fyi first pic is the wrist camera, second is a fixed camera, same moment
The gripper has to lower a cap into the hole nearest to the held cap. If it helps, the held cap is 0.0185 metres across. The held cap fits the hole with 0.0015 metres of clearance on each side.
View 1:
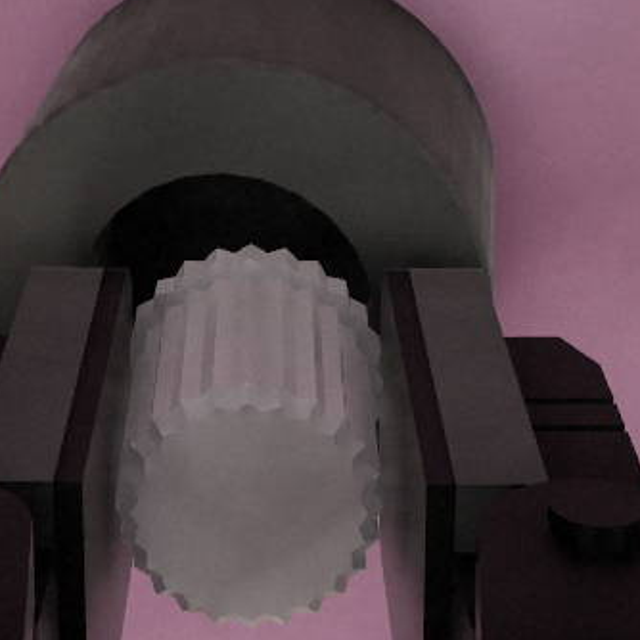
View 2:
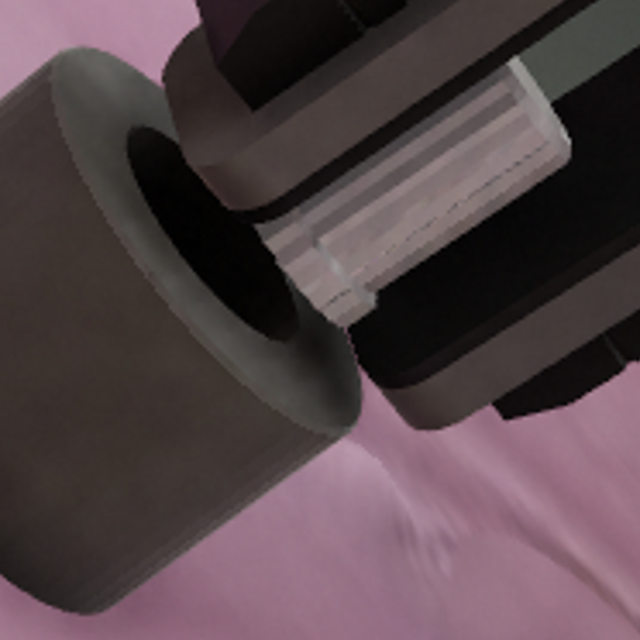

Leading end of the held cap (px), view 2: (279, 231)
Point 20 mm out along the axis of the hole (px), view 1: (187, 442)
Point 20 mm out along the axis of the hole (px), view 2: (403, 86)
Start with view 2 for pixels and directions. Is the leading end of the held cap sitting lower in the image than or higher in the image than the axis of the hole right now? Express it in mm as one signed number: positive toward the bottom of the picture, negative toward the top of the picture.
+3.2
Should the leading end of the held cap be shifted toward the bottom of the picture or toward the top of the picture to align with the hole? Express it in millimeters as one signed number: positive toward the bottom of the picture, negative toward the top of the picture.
-3.2
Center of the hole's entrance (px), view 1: (225, 312)
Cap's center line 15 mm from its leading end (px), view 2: (432, 127)
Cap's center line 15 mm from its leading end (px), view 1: (249, 456)
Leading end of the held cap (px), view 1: (252, 367)
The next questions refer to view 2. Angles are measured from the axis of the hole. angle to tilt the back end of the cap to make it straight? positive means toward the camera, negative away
+6°
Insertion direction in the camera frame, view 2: [-0.74, 0.61, 0.27]
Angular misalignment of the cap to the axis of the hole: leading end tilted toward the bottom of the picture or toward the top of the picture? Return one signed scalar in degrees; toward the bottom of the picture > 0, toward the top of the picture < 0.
-3
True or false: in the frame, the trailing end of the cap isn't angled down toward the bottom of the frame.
False
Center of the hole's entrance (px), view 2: (213, 232)
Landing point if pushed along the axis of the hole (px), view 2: (235, 265)
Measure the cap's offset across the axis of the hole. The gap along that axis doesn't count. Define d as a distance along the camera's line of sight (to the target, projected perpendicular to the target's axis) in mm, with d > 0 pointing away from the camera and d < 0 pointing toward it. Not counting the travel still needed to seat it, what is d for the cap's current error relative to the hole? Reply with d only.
-0.6
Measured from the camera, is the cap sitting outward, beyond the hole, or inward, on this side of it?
Inward
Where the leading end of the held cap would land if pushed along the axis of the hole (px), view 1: (259, 339)
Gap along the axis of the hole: 4.7 mm
